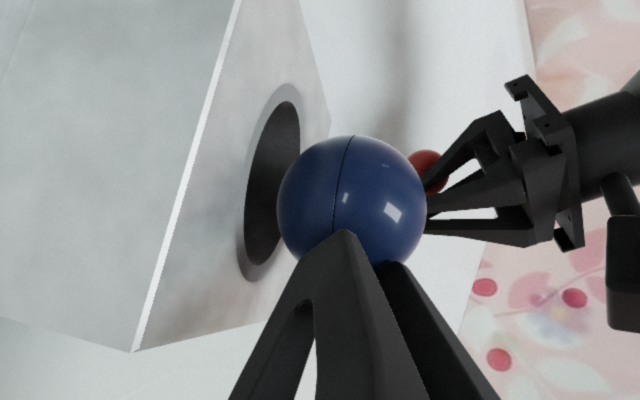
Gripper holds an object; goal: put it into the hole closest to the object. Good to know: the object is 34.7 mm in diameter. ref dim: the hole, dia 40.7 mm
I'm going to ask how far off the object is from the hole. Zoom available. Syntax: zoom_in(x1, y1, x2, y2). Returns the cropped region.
zoom_in(90, 20, 460, 390)
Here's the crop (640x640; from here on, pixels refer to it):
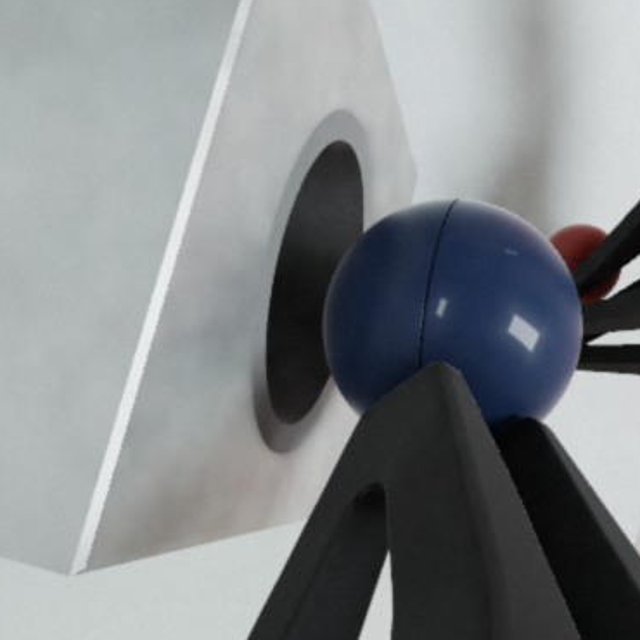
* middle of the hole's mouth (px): (322, 284)
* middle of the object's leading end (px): (331, 313)
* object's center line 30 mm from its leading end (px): (544, 337)
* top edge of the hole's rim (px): (350, 144)
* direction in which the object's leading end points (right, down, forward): [-0.96, -0.10, 0.26]
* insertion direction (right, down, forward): [-0.97, -0.19, 0.17]
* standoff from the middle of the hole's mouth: 2.2 mm
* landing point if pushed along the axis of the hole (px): (316, 310)
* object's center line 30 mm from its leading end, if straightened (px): (542, 356)

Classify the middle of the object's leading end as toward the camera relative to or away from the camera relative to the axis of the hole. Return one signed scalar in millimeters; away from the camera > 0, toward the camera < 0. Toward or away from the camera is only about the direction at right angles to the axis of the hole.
-0.1

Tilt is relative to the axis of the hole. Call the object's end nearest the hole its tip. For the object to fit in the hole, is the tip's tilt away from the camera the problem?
Yes

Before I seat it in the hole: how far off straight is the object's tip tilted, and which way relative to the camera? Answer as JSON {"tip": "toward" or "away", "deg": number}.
{"tip": "away", "deg": 5}

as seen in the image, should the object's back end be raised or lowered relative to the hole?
it should be lowered.

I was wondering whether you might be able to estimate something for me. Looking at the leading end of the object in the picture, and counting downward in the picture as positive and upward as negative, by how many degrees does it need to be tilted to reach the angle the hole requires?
-5°
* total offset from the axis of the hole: 3.9 mm
